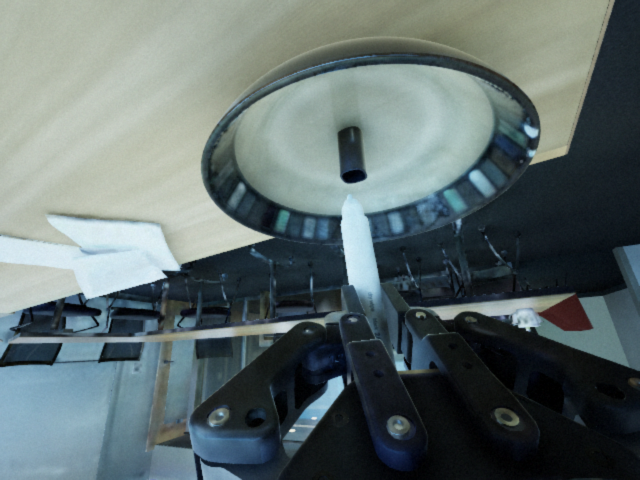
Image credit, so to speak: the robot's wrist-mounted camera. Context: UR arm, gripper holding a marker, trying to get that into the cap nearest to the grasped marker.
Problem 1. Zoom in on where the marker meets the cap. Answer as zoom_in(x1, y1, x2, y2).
zoom_in(290, 130, 410, 250)
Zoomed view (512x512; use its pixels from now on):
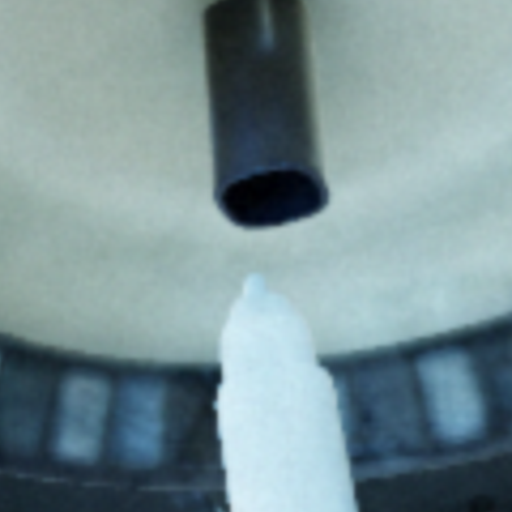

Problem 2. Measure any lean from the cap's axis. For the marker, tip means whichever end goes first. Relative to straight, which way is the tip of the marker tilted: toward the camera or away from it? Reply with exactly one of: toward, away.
away

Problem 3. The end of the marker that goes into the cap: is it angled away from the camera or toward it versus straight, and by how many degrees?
Away from the camera, 12°
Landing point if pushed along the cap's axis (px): (250, 234)
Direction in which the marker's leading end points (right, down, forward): [-0.07, -0.84, 0.54]
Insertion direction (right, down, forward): [-0.04, -0.94, 0.35]
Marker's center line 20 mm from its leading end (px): (270, 373)
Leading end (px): (254, 278)

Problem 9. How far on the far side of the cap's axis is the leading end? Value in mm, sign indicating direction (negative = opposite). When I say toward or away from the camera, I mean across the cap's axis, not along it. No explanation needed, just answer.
10.8

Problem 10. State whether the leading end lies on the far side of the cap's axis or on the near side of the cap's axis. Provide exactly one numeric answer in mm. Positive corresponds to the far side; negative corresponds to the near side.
10.8

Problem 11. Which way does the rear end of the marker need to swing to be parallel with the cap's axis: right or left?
Left

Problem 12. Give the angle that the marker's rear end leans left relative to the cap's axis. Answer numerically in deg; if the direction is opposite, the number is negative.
-3
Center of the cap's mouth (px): (272, 197)
